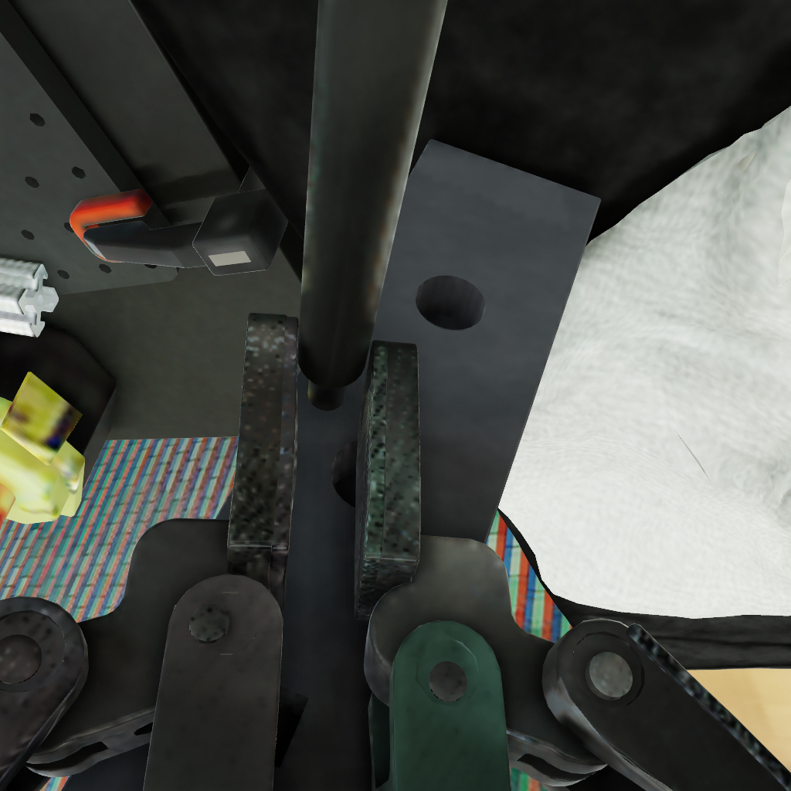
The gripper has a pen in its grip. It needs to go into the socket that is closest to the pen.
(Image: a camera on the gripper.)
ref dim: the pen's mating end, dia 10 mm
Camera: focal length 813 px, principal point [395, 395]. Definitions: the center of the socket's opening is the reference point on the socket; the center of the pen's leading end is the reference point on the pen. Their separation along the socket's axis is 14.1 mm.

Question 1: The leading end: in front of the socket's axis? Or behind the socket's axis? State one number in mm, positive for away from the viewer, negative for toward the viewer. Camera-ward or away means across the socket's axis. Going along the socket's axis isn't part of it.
5
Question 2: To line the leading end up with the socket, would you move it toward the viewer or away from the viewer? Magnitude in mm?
toward, 5 mm
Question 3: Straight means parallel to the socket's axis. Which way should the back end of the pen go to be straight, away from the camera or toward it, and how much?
Away from the camera, 9 degrees.
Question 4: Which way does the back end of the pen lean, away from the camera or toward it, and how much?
Toward the camera, 9 degrees.
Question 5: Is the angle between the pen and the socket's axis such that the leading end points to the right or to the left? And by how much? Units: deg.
left, 1°
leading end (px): [326, 393]
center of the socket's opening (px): [372, 474]
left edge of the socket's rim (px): [331, 467]
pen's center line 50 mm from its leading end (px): [355, 195]
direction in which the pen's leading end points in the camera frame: [-0.14, 0.42, 0.90]
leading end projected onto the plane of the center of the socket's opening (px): [321, 438]
